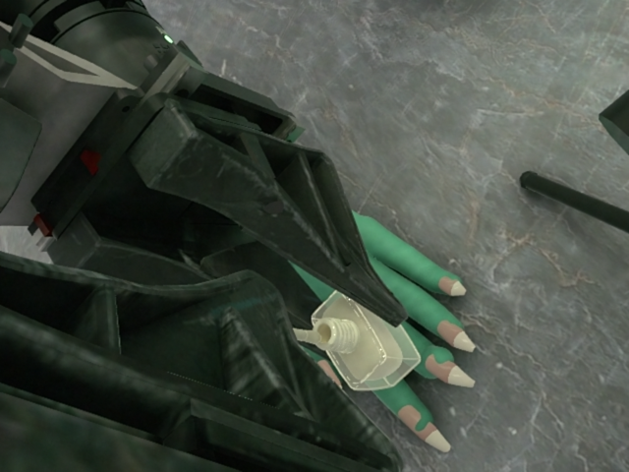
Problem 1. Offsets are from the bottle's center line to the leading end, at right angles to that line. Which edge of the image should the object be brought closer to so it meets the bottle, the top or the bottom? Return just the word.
top

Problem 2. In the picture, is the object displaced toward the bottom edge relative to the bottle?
Yes

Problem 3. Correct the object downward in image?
No
